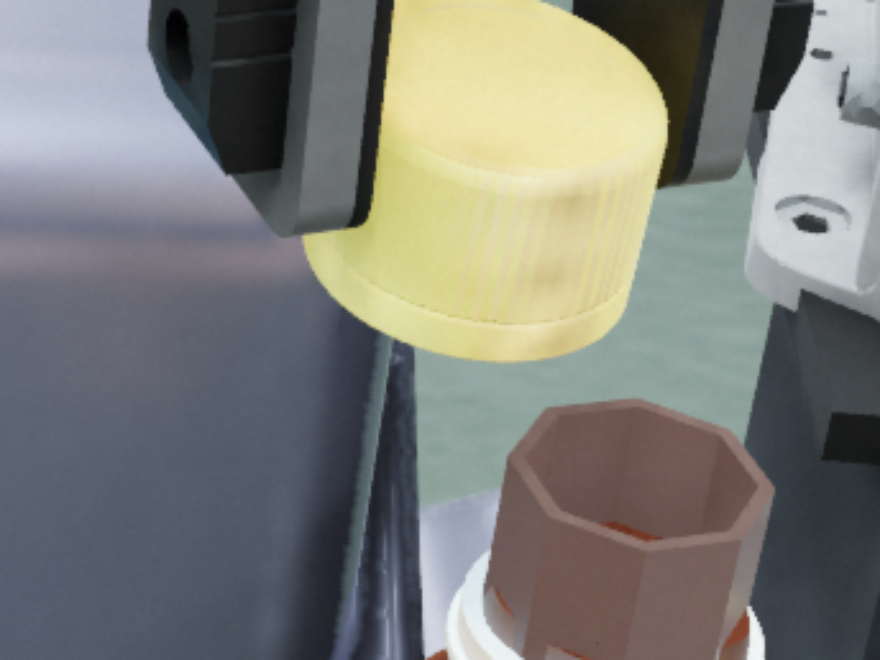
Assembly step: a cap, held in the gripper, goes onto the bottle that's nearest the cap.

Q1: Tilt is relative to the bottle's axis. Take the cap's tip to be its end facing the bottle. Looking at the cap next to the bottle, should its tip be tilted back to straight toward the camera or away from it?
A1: Its tip should be tilted back toward the camera.

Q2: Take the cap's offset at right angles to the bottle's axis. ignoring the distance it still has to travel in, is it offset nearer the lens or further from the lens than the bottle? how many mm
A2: further from the lens, 1 mm

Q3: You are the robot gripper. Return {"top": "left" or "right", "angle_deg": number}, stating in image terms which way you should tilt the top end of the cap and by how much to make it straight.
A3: {"top": "left", "angle_deg": 3}

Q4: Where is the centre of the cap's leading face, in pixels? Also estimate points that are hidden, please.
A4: (469, 255)

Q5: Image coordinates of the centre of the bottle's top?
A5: (642, 472)

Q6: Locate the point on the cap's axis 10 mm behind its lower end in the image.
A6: (489, 165)

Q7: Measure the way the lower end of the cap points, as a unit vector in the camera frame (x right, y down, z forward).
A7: [-0.19, 0.78, 0.59]

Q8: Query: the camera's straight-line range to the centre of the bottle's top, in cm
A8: 32.1 cm

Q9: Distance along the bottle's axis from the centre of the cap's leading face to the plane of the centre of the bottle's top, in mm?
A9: 19 mm

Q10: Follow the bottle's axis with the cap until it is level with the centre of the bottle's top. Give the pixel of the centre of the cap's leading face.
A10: (441, 428)
